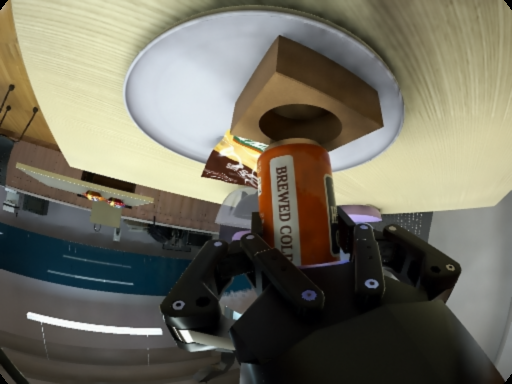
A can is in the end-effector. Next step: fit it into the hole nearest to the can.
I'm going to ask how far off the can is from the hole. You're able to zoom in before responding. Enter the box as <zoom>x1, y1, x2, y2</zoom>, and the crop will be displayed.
<zoom>180, 0, 460, 280</zoom>
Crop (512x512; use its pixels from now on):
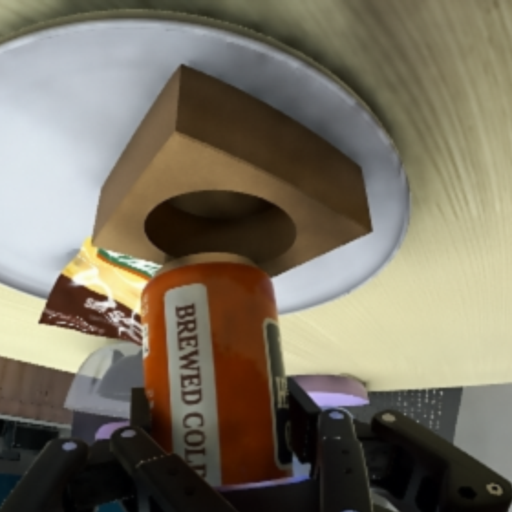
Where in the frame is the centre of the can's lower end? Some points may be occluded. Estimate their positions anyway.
[205, 275]
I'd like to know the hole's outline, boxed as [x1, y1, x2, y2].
[144, 190, 296, 267]
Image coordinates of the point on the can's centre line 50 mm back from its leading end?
[216, 389]
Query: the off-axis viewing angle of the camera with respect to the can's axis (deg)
66°
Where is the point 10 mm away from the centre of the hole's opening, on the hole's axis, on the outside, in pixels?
[219, 258]
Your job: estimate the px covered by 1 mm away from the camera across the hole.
1.3
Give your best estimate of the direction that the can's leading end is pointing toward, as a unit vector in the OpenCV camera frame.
[-0.05, -0.97, 0.23]
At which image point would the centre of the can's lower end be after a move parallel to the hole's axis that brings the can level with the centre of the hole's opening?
[205, 263]
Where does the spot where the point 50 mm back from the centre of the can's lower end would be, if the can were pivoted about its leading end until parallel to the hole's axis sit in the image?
[196, 389]
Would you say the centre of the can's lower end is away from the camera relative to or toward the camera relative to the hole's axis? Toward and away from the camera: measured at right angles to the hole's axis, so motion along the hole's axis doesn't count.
Away
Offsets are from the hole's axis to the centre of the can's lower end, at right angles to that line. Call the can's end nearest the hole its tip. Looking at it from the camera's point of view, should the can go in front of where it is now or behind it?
front
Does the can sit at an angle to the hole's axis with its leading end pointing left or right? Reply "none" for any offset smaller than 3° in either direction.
Left
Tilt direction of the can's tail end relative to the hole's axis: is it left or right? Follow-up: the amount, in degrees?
Right, 9°
